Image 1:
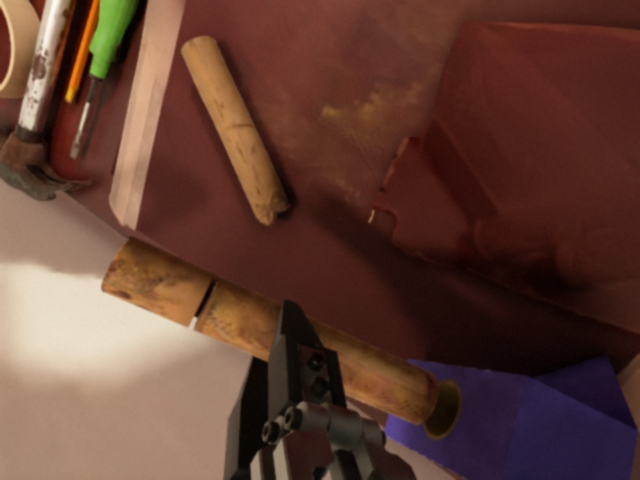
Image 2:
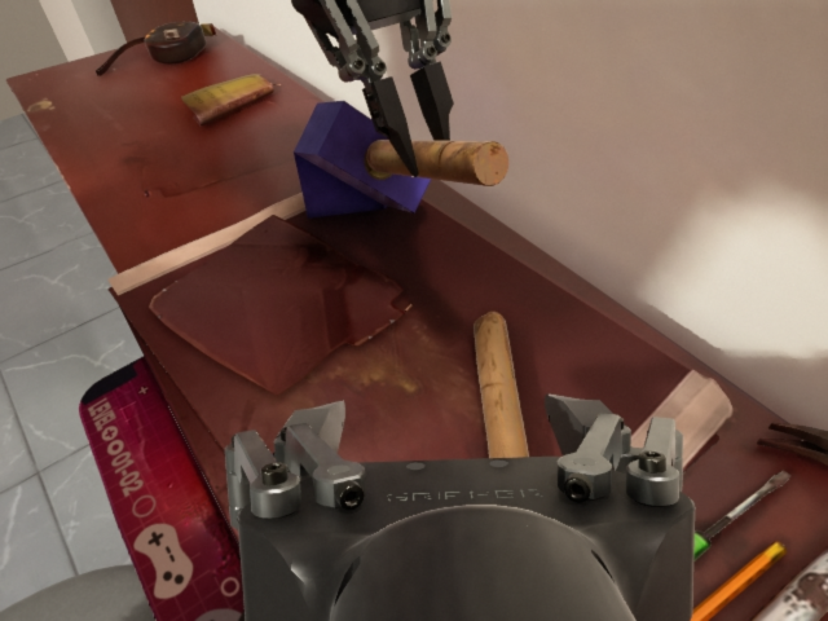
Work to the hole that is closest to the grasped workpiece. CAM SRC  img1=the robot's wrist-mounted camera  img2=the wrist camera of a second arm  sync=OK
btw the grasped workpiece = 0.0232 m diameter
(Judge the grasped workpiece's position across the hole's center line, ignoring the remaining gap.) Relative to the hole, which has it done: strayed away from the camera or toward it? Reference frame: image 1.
toward
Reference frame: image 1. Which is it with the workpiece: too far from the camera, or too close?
Too close to the camera, 9.0 mm.
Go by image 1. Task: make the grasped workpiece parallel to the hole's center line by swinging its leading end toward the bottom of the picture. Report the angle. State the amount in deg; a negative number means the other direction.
1
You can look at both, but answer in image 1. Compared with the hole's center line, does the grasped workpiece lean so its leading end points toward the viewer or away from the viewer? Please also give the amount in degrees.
Away, 1°
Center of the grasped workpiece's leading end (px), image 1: (423, 398)
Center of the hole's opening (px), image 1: (441, 408)
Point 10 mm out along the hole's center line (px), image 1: (423, 400)
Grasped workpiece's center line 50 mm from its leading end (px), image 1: (324, 354)
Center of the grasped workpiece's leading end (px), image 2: (380, 156)
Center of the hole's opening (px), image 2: (381, 160)
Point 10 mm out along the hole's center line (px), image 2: (386, 161)
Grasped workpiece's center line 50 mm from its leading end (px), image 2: (412, 158)
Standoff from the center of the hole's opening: 16.1 mm
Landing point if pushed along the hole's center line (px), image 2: (371, 155)
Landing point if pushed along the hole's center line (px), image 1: (452, 411)
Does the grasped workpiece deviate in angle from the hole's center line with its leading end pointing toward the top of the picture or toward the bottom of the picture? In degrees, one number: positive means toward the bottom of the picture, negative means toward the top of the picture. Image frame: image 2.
1
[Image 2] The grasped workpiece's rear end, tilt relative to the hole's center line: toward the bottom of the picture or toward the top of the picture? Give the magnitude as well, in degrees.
Up, 1°
